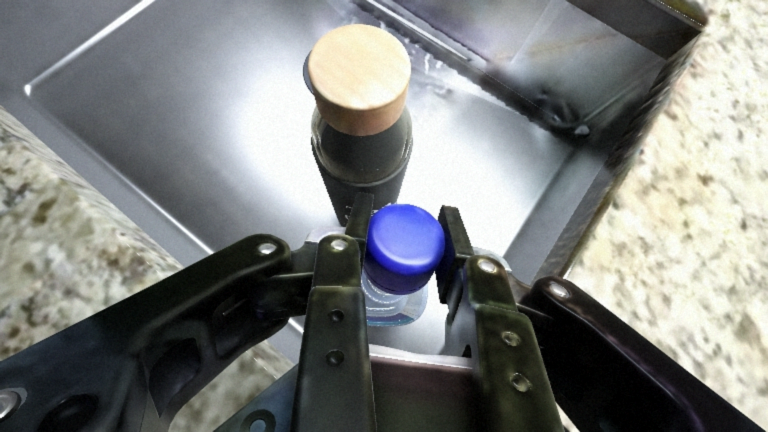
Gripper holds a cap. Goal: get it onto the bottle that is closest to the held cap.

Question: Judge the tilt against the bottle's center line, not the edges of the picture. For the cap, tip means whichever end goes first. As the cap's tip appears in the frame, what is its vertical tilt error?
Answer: Tip tilted down

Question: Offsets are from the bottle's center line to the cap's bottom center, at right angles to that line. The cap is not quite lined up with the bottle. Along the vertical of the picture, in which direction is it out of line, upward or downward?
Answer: Upward

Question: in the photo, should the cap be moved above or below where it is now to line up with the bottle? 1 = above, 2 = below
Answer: 2

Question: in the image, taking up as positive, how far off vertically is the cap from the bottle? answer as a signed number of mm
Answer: +2.4 mm

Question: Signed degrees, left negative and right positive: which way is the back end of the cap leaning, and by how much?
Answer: +4°

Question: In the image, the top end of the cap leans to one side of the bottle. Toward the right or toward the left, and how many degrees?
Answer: Toward the right, 4°

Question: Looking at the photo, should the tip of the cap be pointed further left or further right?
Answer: It should be pointed further right.

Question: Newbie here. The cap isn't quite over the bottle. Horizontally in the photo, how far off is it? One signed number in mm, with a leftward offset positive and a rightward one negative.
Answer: -1.5 mm
